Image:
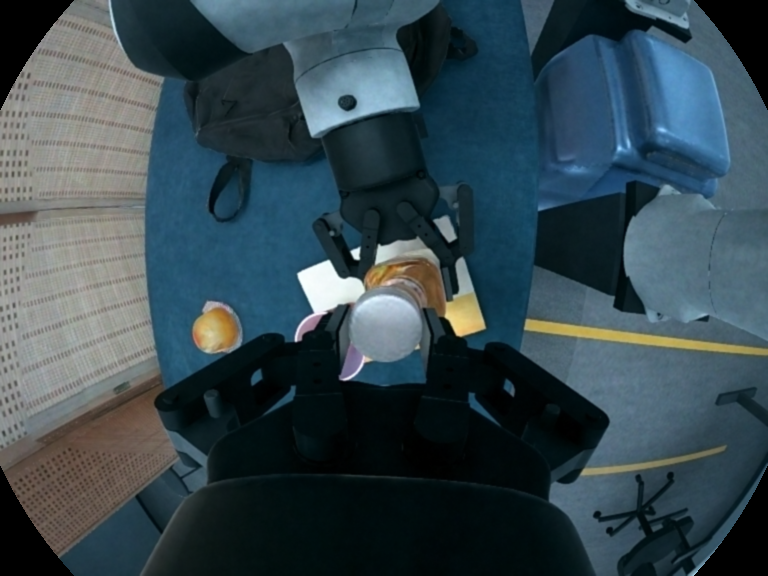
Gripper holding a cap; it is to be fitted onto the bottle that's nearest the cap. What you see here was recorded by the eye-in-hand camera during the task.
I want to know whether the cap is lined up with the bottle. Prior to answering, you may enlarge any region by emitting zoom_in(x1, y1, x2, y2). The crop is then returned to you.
zoom_in(320, 240, 450, 370)
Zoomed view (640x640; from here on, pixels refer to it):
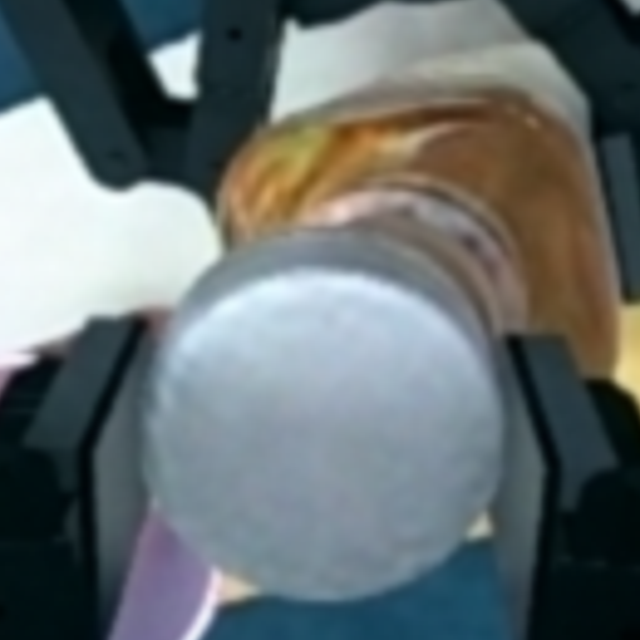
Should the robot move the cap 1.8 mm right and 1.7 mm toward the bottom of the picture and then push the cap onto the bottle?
No. Tilt the cap's tail end 11° left and 6° toward the top of the picture, pivoting on its leading end. Then make that move, and push it straight on.
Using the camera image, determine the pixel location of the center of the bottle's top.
(374, 349)
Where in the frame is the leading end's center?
(324, 385)
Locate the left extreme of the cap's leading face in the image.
(156, 386)
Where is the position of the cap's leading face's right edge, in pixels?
(492, 382)
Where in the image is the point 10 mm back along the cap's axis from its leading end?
(322, 420)
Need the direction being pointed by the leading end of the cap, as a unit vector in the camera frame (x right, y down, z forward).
[0.02, -0.28, 0.96]
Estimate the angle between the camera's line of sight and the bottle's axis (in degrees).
18°
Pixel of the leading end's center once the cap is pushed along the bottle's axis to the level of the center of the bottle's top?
(360, 335)
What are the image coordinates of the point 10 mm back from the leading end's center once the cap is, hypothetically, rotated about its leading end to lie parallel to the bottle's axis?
(305, 411)
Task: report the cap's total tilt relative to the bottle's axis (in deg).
12°
